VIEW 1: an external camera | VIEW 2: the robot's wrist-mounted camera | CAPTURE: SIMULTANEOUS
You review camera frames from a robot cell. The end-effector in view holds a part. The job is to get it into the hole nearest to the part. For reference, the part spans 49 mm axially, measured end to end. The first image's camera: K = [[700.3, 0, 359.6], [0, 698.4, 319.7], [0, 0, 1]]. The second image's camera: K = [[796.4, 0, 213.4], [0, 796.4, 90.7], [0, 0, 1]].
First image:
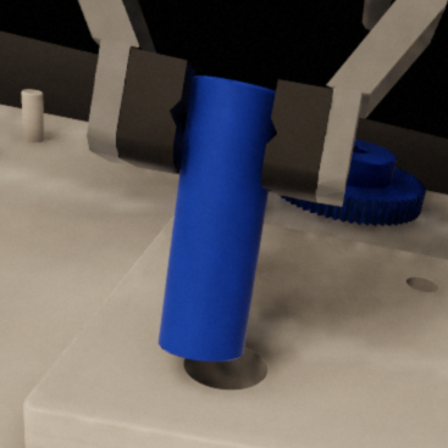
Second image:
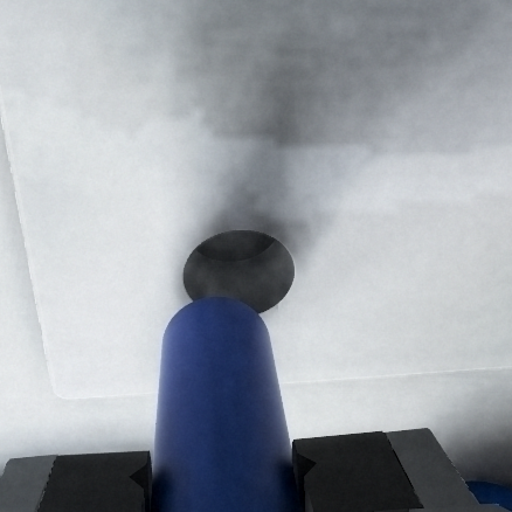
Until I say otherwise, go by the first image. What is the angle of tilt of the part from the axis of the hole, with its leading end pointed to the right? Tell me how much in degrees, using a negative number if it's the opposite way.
-1.8
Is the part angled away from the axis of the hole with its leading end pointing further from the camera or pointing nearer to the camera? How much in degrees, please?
nearer, 16.5 degrees
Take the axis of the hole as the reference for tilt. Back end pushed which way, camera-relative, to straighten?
Toward the camera.
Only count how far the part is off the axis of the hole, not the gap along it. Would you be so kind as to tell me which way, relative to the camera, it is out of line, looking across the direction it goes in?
Toward the camera
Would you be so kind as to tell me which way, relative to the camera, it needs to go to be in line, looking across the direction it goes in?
Away from the camera
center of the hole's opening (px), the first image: (226, 365)
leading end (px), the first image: (201, 349)
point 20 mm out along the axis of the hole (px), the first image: (236, 278)
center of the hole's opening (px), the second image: (239, 275)
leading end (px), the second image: (216, 346)
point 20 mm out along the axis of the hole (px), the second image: (251, 377)
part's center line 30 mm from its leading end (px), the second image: (224, 480)
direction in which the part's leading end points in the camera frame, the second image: [-0.03, -0.18, 0.98]
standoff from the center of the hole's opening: 7.1 mm
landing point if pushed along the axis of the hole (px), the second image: (213, 312)
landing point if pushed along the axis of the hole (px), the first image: (198, 379)
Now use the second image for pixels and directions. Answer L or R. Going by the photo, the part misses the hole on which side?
L
